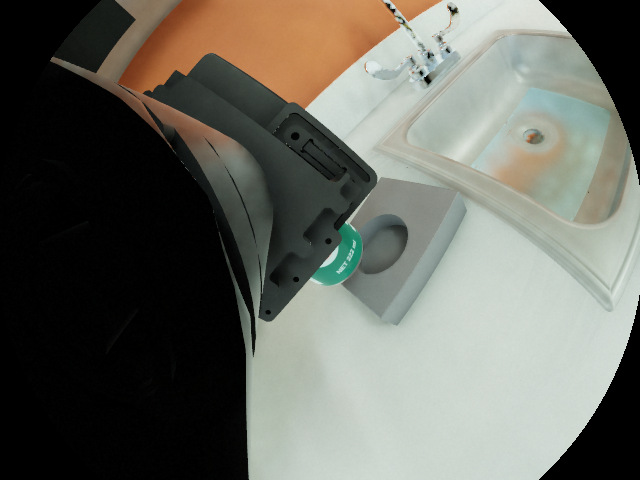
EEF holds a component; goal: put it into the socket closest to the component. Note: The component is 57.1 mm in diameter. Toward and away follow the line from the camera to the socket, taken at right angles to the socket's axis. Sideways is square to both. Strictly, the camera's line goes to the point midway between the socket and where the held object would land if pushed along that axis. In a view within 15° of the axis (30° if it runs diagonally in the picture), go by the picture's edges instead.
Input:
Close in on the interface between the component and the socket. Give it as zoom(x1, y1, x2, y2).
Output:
zoom(280, 170, 460, 350)
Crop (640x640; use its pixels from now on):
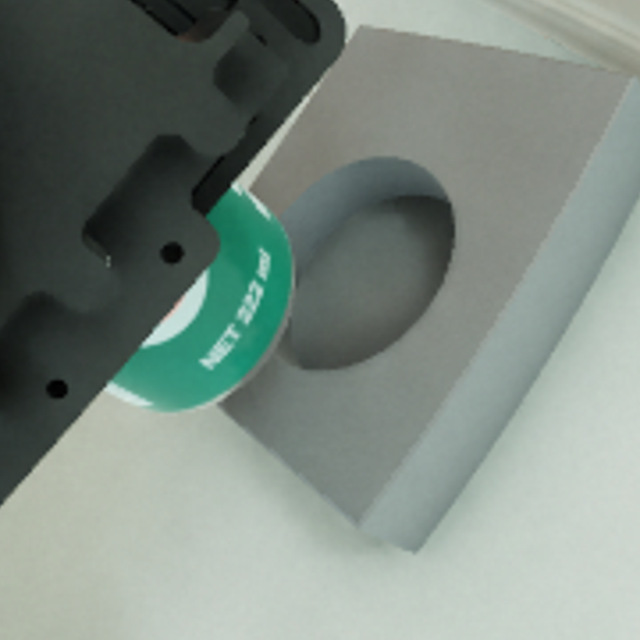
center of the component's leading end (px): (214, 315)
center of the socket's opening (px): (346, 258)
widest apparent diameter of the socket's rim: 241 px
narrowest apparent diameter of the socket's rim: 171 px
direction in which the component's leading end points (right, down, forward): [0.69, 0.47, 0.56]
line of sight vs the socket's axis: 45 degrees
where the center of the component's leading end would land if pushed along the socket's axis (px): (255, 343)
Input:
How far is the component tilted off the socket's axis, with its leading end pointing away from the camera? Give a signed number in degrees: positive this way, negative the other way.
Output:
1
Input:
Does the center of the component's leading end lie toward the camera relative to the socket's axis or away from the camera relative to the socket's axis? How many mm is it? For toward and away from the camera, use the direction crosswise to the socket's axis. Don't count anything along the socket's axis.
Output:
7.2 mm away
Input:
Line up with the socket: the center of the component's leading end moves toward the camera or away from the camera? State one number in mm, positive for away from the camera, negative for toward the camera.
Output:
-7.2
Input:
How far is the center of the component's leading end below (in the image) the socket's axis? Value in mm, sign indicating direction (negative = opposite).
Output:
31.4
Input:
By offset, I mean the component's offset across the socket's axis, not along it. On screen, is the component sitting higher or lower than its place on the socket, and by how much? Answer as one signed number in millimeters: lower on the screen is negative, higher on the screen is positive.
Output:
-31.4 mm
